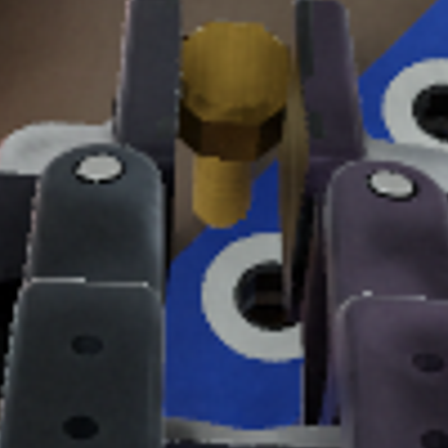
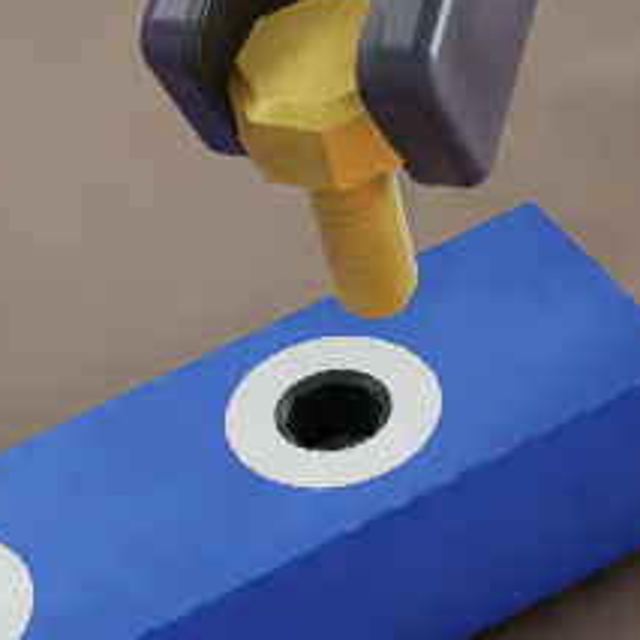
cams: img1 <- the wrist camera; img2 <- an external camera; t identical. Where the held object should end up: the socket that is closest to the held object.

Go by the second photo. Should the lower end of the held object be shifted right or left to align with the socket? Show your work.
Lower end at (378, 295), socket at (333, 410)
Gap along the axis ≈ 19.4 mm
Pushed straight in, it lands at (403, 446)
Its miss has a component of 63.0 px right
Scale that way ≈ 10.43 px/mm
Offset = 63.0 / 10.43 = 6.0 mm
=> Left

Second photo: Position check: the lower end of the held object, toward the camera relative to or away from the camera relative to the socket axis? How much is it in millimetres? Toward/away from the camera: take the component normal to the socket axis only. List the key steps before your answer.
The second photo: lower end at (378, 295), socket at (333, 410)
The first photo: lower end at (220, 210), socket at (272, 295)
Let g be the gap along the axis, d the offset away from the second photo's camera, and s the offset to the right in the second photo
s ≈ 6.0 mm
In the second photo it looks 9.6 mm out along the axis: 0.73 g + 0.68 d - 0.01 s = 9.6
In the first photo it looks 10.5 mm out along the axis: 0.45 g - 0.74 d - 0.51 s = 10.5
Solving: g = 19.3 mm, d = -6.6 mm
=> 6.6 mm toward

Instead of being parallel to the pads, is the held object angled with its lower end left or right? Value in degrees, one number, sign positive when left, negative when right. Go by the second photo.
1

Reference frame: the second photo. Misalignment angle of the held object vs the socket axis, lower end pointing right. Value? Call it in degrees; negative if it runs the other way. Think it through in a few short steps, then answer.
Lower end at (378, 295)
30 mm back along its center line: (318, 56)
If it were straight, that would be at (334, 36)
The difference has a component of 19.9 px left
At about 11.71 px/mm, that's 19.9 / 11.71 = 1.7 mm
Its tail end leans asin(1.7 / 30) = 3° that way, so its lower end points right
=> 3

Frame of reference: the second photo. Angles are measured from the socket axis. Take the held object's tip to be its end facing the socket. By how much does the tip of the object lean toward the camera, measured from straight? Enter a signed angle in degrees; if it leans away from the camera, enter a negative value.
-4°
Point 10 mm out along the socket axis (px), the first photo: (277, 264)
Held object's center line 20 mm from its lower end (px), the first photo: (228, 118)
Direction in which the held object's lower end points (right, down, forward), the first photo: [-0.04, 0.61, 0.79]
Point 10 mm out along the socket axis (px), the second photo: (319, 334)
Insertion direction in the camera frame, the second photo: [0.08, 0.74, 0.67]
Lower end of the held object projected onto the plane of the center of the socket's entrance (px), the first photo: (216, 274)
